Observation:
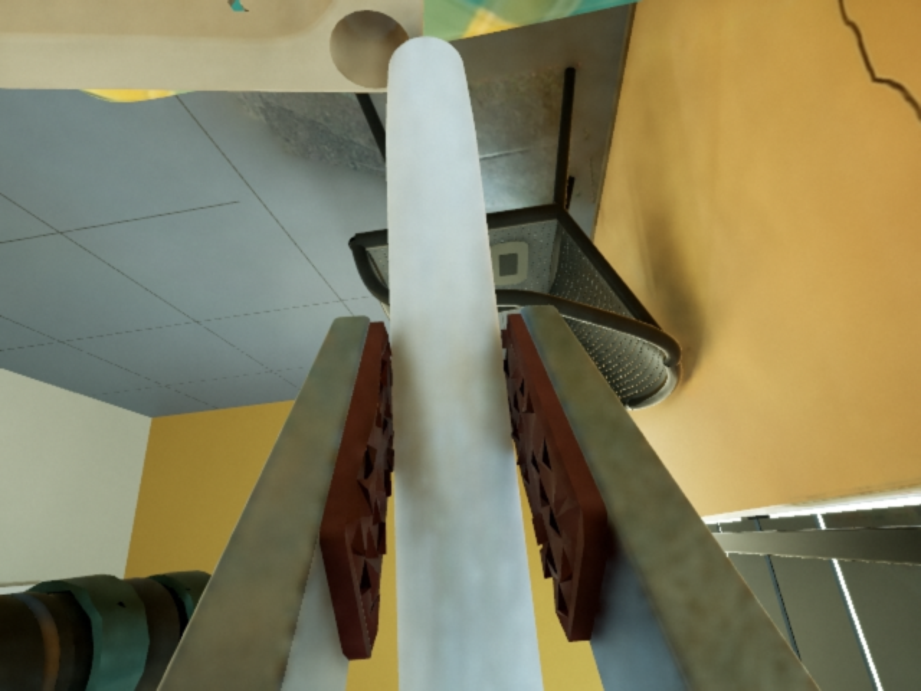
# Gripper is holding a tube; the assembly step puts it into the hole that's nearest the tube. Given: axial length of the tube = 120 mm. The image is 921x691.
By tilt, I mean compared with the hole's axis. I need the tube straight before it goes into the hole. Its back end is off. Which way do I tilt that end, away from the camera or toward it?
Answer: Toward the camera.
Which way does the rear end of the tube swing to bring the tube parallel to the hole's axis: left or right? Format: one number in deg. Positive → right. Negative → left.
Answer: -0.1
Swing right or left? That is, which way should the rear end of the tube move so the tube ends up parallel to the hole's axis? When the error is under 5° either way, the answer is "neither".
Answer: neither
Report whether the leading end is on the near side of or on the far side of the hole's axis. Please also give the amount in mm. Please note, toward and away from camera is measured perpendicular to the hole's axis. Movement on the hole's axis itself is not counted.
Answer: 1 mm to the far side
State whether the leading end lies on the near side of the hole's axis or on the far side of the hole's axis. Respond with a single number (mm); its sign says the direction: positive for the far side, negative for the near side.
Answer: +1
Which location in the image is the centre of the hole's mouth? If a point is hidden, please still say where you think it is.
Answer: (371, 51)
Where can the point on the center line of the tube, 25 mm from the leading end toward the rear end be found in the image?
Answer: (433, 170)
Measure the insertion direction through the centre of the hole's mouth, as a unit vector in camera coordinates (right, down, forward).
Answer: [-0.08, -0.92, 0.39]
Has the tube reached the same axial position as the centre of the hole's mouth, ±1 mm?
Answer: No
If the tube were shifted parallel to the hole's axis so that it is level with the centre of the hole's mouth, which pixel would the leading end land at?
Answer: (425, 58)
